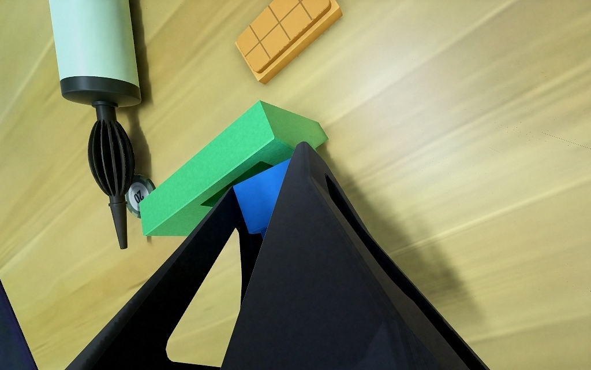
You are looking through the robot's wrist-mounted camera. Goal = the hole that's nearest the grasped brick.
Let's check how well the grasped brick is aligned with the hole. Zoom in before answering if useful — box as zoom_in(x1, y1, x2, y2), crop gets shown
zoom_in(100, 20, 400, 320)
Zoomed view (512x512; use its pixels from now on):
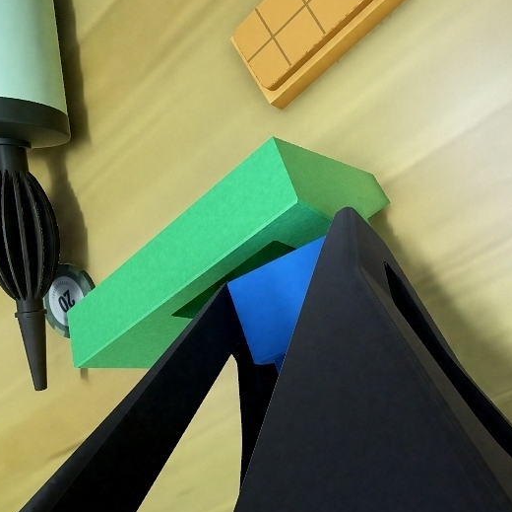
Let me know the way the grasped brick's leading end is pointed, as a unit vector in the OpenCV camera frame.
[-0.37, -0.89, 0.26]
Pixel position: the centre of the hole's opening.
(247, 287)
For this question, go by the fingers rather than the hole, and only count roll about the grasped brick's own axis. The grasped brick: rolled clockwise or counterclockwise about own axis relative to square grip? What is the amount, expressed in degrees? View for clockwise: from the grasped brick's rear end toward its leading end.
Clockwise, 15 deg
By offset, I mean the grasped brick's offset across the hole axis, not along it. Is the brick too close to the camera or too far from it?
Too close
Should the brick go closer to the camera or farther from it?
Farther
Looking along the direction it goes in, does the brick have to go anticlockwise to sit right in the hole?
Yes
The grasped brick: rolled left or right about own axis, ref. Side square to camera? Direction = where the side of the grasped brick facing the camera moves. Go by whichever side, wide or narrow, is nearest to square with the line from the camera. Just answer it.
Left
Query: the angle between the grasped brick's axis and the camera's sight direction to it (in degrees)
71 deg
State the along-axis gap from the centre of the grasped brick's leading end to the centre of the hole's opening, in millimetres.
4.0 mm
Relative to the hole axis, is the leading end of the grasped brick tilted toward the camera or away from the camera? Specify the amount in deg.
Toward, 8 deg
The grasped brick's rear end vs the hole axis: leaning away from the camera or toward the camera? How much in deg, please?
Away, 8 deg
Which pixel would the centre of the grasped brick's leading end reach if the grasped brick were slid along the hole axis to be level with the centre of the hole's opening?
(294, 246)
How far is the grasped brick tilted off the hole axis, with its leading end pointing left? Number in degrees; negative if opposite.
1
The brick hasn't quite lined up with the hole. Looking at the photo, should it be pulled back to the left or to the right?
It should be pulled back to the left.
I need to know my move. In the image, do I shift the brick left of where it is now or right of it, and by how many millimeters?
Left of it, 14.0 mm
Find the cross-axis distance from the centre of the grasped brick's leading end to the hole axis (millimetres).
18.6 mm
